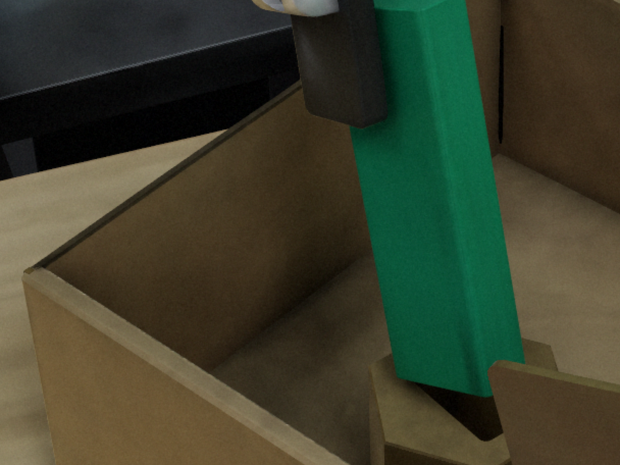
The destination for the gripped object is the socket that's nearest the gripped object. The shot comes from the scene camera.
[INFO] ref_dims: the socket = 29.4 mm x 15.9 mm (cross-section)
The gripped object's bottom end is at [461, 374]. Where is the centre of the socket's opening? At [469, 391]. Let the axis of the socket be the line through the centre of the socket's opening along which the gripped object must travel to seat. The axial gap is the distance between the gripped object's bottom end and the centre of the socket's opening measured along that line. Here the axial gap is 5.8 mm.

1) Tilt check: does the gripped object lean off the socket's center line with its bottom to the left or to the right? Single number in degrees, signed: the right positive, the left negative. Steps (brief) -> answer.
Bottom at [461, 374]
50 mm back along its center line: [424, 170]
If it were straight, that would be at [463, 207]
The difference has a component of 40.4 px to the left
At about 4.63 px/mm, that's 40.4 / 4.63 = 8.7 mm
Its top leans asin(8.7 / 50) = 10° that way, so its bottom points to the right
So: +10

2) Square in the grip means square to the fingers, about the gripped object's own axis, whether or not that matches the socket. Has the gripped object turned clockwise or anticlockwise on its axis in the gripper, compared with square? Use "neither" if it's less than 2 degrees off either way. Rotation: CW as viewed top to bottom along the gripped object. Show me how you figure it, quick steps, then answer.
Across its bottom, its midline runs from [414, 364] to [509, 385]
Square in the fingers, that would run from [421, 360] to [502, 389]
So it's rolled about 10° anticlockwise
So: anticlockwise

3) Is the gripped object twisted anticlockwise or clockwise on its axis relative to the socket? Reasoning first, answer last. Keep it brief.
Across its bottom, its midline runs from [414, 364] to [509, 385]
Matched to the socket, that would run from [423, 359] to [500, 390]
So it's rolled about 11° anticlockwise
So: anticlockwise

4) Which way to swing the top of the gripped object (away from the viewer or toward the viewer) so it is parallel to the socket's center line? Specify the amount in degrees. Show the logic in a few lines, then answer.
If it were straight, the gripped object would be seen about 45° from end-on
It's seen about 65° from end-on
Its top leans 65 - 45 = 20° away from the viewer, so its bottom points toward the viewer
So: toward, 20 degrees

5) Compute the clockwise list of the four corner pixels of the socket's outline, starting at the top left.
[402, 372], [454, 342], [537, 411], [484, 444]

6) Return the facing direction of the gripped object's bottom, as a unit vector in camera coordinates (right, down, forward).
[0.19, 0.92, 0.35]

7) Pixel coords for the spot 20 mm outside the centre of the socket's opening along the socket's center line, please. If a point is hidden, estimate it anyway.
[470, 329]

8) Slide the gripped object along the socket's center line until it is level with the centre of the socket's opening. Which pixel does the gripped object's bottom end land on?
[460, 392]
